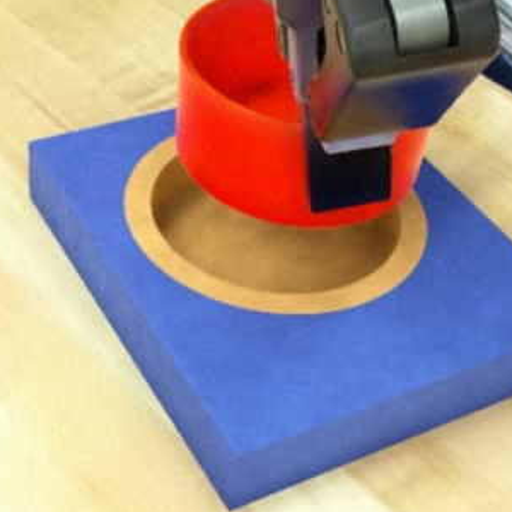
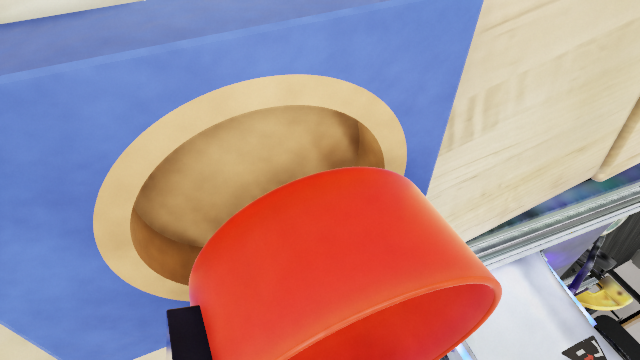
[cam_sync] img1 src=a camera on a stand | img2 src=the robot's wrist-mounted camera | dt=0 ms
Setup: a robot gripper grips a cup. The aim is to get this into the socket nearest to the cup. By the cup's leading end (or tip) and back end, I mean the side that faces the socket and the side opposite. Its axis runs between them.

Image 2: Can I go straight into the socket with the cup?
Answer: Not yet. Shift the cup 6.4 mm left and 11.3 mm closer to the camera. Then push it straight in.
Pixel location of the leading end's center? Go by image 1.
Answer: (295, 154)
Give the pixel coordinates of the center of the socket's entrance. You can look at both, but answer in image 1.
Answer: (276, 206)
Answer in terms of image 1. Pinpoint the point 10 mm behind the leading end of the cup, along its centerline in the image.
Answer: (300, 126)
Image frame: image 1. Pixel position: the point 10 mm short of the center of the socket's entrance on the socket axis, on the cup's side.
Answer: (280, 179)
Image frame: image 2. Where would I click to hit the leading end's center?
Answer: (312, 252)
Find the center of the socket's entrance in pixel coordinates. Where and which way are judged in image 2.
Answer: (271, 213)
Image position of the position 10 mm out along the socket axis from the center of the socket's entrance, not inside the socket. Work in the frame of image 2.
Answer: (282, 240)
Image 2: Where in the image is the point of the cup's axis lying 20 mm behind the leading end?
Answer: (340, 313)
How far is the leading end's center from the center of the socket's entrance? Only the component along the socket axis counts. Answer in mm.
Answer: 10.4 mm
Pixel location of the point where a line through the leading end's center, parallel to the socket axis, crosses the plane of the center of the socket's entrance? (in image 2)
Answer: (300, 225)
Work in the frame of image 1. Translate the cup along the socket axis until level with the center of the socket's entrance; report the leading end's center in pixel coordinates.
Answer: (291, 182)
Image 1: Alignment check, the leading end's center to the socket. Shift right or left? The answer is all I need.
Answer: Left
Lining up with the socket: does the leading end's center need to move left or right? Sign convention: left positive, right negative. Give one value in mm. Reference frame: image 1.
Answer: 3.3
